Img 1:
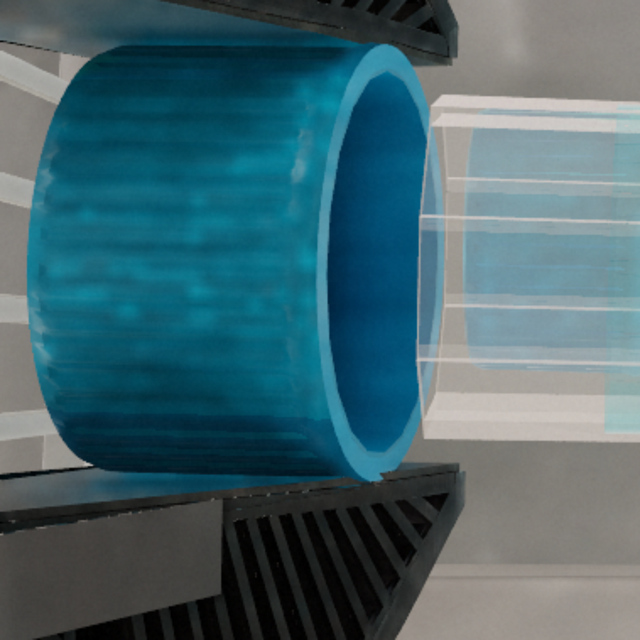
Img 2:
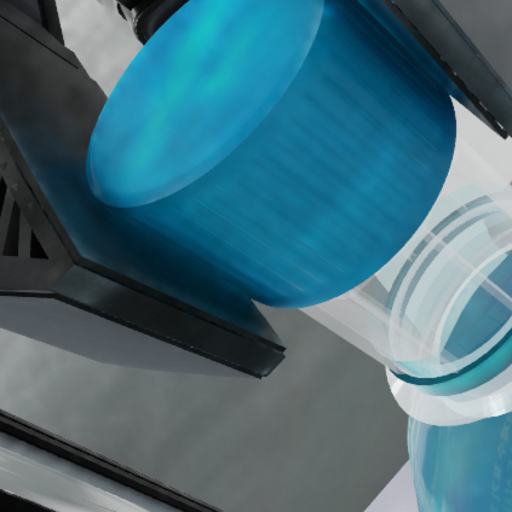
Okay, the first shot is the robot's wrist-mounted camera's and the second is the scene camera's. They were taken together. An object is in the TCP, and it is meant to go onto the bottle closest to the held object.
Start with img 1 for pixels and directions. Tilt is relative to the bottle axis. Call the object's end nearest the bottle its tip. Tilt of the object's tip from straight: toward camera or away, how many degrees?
Toward, 10°
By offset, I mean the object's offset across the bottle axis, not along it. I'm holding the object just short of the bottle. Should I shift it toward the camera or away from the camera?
I should shift it away from the camera.
